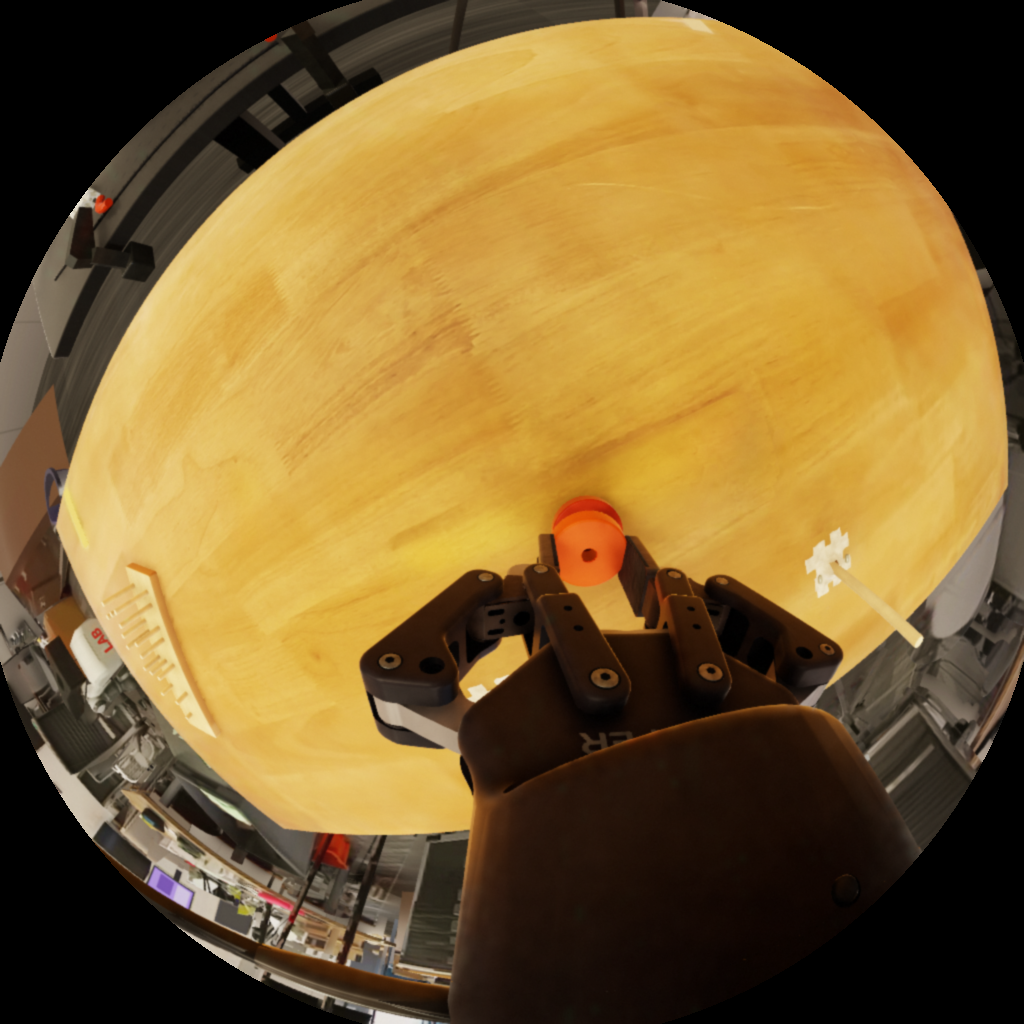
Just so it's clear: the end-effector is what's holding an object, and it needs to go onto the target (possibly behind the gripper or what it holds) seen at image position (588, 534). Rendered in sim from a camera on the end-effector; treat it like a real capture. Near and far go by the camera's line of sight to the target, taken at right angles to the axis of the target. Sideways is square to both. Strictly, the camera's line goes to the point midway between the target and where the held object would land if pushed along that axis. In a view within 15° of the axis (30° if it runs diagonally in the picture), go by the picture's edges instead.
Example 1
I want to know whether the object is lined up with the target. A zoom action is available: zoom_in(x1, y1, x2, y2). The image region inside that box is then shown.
zoom_in(520, 470, 660, 610)
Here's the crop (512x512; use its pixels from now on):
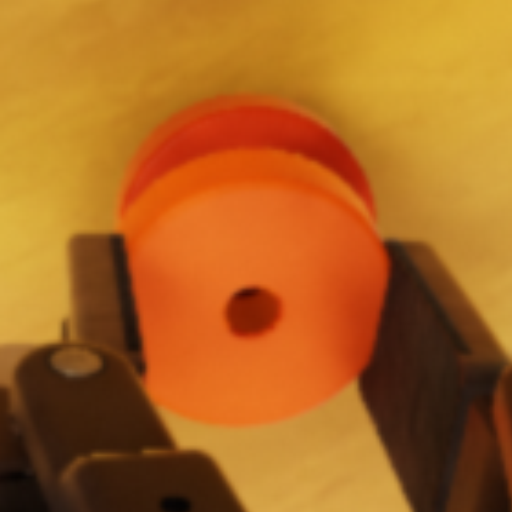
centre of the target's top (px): [249, 236]
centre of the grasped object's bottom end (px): [242, 273]
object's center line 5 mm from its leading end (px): [247, 292]
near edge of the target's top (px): [198, 119]
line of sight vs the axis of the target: 21°
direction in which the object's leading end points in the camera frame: [0.05, -0.42, 0.91]
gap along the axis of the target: 11 mm
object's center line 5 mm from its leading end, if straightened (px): [248, 287]
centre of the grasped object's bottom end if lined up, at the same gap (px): [262, 264]
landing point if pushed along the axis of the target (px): [230, 244]
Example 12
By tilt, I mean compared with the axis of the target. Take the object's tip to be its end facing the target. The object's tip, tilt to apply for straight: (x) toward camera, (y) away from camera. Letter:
y
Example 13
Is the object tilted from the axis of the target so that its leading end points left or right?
right
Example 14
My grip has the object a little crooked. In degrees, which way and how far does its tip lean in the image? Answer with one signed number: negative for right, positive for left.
-4°
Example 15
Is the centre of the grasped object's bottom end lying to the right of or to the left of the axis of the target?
left
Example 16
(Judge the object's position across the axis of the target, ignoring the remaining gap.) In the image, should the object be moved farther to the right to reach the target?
Yes
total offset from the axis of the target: 3 mm
